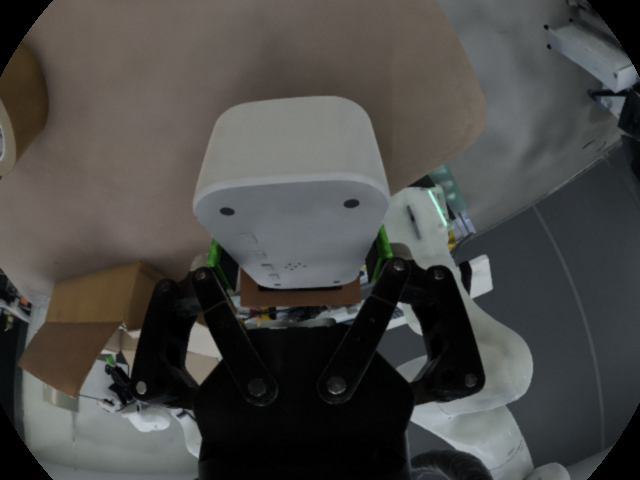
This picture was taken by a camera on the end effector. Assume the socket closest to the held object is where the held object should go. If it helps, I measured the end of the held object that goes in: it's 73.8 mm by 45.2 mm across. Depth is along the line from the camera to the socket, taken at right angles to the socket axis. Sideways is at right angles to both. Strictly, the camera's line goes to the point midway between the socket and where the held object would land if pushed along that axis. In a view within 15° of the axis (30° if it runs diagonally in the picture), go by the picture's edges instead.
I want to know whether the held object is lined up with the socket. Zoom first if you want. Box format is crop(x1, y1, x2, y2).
crop(180, 50, 520, 390)
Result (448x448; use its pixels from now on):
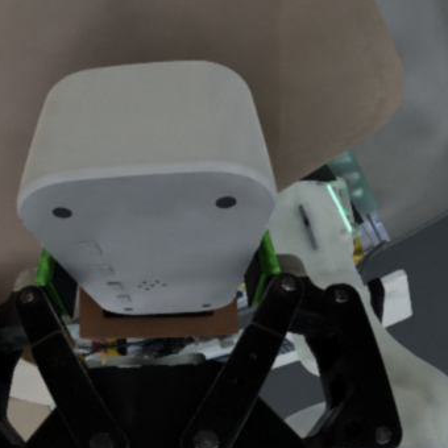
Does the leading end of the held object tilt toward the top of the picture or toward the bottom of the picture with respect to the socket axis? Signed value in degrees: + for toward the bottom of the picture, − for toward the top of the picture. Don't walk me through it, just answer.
18
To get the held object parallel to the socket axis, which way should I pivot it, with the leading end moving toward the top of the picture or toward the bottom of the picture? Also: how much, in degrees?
18° up
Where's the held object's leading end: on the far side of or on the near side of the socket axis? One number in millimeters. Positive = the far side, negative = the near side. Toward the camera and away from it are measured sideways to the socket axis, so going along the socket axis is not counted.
0.8
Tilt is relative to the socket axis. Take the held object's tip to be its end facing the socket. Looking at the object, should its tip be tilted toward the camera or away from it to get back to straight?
toward
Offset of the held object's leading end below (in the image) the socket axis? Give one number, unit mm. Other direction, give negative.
0.5
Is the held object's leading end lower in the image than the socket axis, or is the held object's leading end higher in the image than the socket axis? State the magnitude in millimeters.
0.5 mm lower
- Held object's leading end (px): [167, 278]
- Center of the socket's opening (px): [159, 282]
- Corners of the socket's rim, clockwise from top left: [103, 245], [210, 249], [214, 316], [102, 317]
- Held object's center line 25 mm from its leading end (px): [164, 263]
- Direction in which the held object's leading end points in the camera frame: [0.01, 0.41, 0.91]
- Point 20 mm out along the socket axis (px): [167, 277]
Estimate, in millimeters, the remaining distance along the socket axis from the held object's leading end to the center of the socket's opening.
Hard to tell at this size: roughly 6 to 29 mm. A closer look would settle it.
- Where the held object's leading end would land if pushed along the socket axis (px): [161, 282]
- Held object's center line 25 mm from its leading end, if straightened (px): [178, 272]
